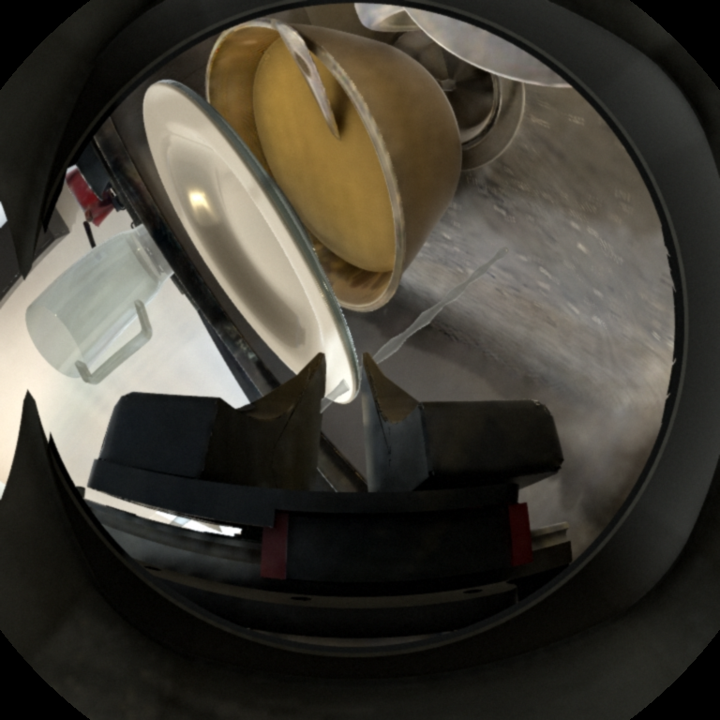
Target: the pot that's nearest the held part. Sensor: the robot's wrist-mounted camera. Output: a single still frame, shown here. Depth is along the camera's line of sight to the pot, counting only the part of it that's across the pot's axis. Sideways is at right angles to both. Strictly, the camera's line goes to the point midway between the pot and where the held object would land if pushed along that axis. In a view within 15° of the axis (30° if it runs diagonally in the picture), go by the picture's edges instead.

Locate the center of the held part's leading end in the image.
(265, 234)

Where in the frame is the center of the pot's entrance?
(278, 178)

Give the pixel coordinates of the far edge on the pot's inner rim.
(246, 204)

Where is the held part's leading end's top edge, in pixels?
(220, 154)

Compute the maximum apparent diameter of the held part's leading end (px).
186

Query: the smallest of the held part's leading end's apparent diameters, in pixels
63

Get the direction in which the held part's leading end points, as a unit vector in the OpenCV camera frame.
[0.72, -0.63, 0.31]

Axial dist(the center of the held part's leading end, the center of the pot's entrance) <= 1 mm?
No

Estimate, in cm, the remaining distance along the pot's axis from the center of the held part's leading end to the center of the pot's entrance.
2.25 cm

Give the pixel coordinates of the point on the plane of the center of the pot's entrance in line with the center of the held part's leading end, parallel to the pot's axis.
(295, 216)

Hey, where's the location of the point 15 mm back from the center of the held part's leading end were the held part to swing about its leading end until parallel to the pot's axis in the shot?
(245, 247)

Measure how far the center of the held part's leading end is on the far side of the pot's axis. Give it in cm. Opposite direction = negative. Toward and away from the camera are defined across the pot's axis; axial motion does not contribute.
0.58

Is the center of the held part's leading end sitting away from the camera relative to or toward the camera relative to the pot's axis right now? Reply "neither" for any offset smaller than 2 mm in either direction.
Away

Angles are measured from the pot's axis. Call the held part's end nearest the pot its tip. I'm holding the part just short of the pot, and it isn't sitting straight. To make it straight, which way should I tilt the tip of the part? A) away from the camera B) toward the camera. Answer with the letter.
B
